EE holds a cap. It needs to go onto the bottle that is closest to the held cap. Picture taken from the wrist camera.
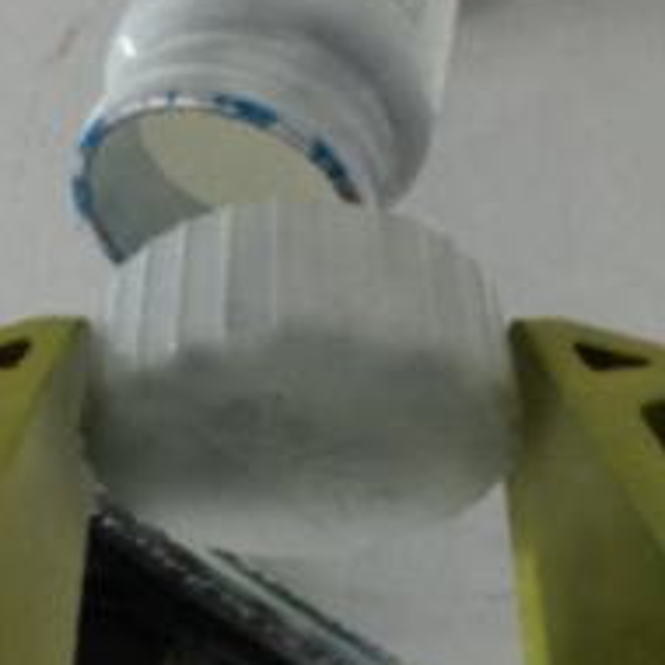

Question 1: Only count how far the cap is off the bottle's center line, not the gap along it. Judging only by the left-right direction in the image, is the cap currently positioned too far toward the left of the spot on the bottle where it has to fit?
No

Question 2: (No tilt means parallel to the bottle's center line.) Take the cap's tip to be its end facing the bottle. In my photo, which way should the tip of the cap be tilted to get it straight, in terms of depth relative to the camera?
Toward the camera

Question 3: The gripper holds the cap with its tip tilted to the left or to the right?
The tip is tilted to the left.

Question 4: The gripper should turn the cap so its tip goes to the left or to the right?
So the tip goes to the right.
